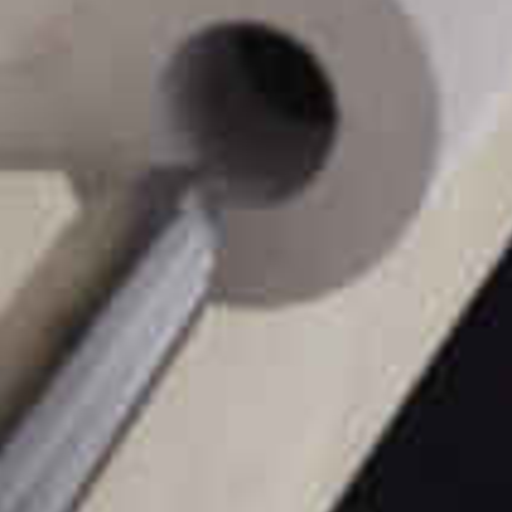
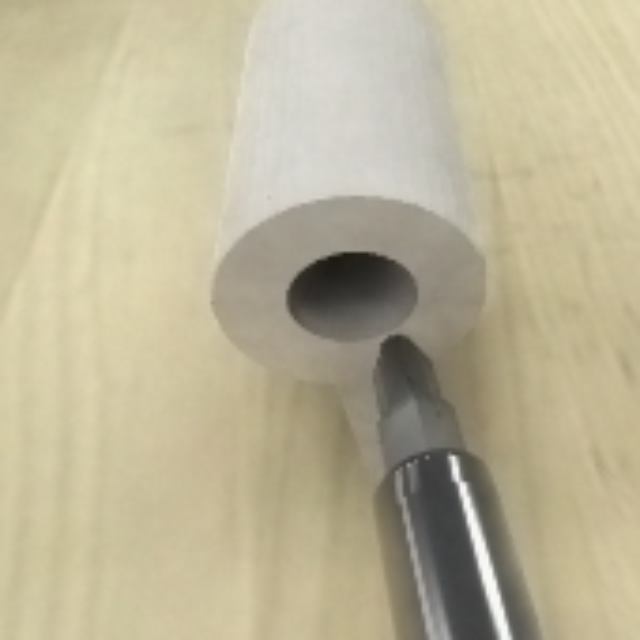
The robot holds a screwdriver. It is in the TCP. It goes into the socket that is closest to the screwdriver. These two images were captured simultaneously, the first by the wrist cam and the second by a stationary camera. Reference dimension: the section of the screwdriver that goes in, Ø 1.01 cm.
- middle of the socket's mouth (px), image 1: (243,115)
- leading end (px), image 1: (197,181)
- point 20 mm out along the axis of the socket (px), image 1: (174,182)
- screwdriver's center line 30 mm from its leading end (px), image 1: (71,358)
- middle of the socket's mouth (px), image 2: (353,298)
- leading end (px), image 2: (395,342)
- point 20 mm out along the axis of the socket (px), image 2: (359,492)
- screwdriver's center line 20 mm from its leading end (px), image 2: (445,546)
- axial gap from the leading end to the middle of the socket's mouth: 4.0 mm
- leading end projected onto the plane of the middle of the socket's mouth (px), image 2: (392,309)
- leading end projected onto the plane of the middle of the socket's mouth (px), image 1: (210,167)
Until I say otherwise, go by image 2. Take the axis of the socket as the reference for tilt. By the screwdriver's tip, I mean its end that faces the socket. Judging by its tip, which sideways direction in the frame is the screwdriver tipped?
Left
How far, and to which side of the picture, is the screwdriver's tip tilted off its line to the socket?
7° to the left
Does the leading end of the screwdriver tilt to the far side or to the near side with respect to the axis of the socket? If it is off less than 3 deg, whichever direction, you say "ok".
ok
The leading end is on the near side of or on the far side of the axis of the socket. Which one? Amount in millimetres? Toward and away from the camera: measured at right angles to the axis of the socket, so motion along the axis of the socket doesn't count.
far side, 2.0 mm
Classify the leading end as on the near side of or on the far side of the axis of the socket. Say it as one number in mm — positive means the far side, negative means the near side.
2.0
